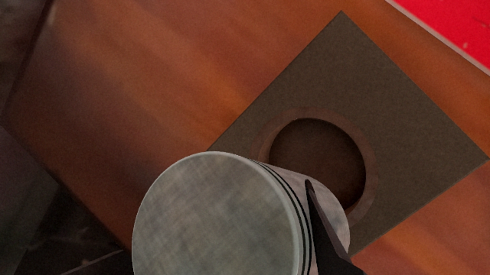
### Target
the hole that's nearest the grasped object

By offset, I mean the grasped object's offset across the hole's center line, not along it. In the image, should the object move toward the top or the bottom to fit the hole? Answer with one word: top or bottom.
top
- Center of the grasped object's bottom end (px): (286, 234)
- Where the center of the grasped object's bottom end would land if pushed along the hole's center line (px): (304, 212)
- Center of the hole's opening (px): (308, 172)

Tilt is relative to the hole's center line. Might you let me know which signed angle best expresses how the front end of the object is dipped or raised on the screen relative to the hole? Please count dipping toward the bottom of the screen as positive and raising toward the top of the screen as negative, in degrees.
+17°
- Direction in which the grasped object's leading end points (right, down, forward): [0.43, 0.17, 0.89]
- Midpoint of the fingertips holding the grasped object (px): (234, 210)
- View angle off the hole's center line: 19°
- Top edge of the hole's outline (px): (309, 117)
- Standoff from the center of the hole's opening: 32 mm
